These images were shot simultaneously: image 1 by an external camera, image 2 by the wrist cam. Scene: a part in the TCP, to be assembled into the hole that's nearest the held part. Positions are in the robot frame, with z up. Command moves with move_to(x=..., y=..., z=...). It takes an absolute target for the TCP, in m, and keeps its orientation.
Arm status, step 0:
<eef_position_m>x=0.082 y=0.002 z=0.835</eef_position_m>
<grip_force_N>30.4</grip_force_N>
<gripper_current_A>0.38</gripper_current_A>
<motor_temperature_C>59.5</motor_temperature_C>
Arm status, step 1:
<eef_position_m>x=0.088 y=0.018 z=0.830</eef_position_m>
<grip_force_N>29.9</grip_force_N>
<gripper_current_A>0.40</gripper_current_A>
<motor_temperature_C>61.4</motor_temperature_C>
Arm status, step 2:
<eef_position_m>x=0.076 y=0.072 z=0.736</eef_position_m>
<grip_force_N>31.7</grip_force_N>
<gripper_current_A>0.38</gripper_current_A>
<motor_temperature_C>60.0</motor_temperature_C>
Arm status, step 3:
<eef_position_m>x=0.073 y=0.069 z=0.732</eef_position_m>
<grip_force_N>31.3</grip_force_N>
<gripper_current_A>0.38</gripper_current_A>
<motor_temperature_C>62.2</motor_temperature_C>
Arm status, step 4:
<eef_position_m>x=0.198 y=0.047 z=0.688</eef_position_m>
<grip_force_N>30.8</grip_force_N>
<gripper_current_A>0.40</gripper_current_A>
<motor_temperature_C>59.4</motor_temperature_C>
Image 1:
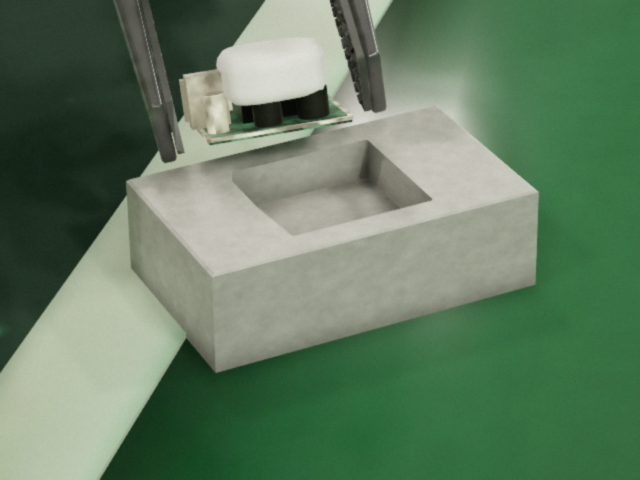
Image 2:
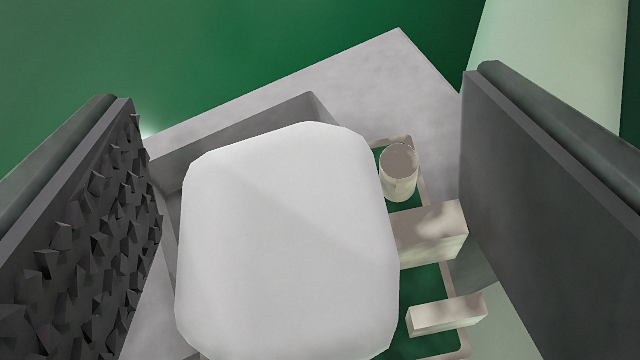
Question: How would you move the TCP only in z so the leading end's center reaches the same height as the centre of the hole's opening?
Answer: move_to(x=0.198, y=0.047, z=0.680)
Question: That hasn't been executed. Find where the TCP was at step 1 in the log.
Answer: x=0.088 y=0.018 z=0.830
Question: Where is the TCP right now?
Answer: x=0.198 y=0.047 z=0.688
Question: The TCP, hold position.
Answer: move_to(x=0.198, y=0.047, z=0.688)
